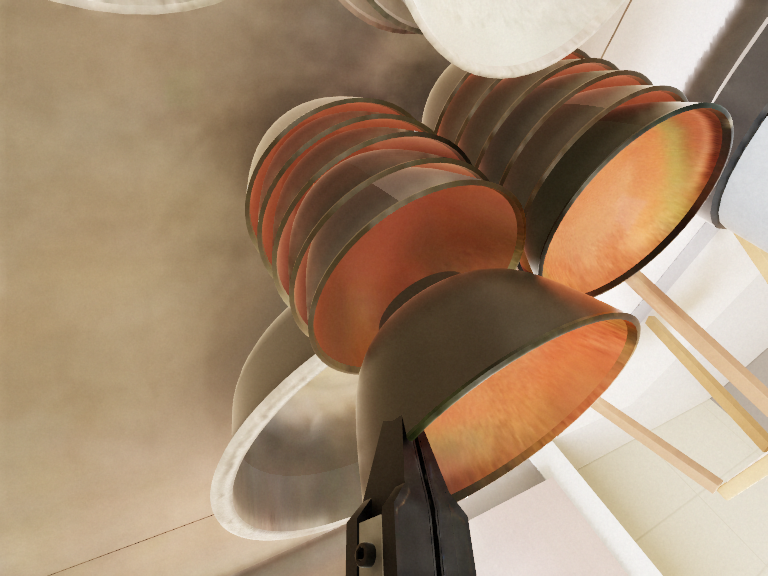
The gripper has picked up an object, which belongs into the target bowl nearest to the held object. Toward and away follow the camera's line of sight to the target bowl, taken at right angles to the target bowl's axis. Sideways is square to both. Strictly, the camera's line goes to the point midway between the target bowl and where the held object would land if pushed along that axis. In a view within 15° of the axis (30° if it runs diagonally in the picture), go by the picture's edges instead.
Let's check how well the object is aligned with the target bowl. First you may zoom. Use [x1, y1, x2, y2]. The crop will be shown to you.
[130, 40, 590, 500]
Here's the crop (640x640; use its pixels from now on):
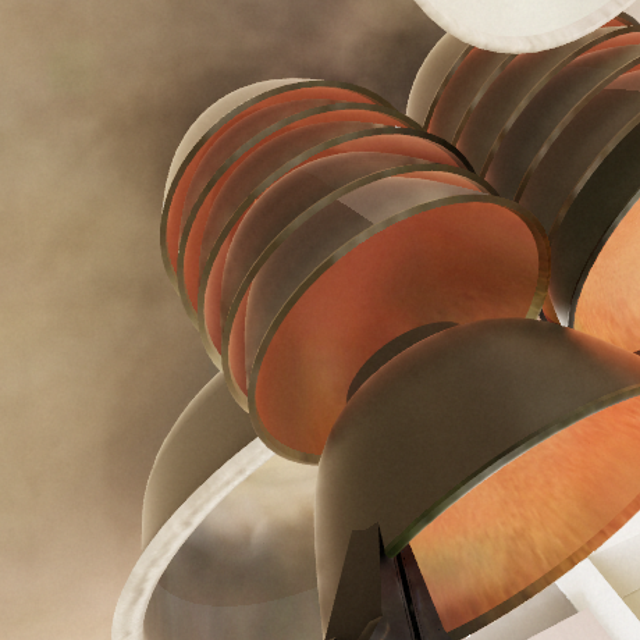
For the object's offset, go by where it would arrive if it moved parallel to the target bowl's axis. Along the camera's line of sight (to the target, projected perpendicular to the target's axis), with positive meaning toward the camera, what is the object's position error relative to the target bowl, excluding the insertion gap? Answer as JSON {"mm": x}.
{"mm": 5.6}
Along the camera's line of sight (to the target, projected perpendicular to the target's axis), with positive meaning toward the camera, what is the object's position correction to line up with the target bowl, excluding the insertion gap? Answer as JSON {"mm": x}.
{"mm": -5.6}
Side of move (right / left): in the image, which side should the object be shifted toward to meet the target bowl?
Right
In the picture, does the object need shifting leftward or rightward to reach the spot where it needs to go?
It needs shifting rightward.
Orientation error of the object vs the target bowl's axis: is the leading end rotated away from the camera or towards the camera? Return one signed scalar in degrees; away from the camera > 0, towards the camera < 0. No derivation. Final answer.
0.0
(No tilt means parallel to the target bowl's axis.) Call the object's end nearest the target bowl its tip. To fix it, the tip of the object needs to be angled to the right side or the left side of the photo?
It needs to be angled to the left side.
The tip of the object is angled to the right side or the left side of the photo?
It is angled to the right side.
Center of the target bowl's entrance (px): [411, 350]
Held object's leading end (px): [412, 377]
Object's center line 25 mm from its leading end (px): [452, 432]
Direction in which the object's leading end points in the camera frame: [-0.44, -0.66, 0.61]
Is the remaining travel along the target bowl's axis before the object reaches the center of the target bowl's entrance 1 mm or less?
No
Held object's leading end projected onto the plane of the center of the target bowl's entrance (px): [393, 352]
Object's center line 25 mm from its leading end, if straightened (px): [454, 430]
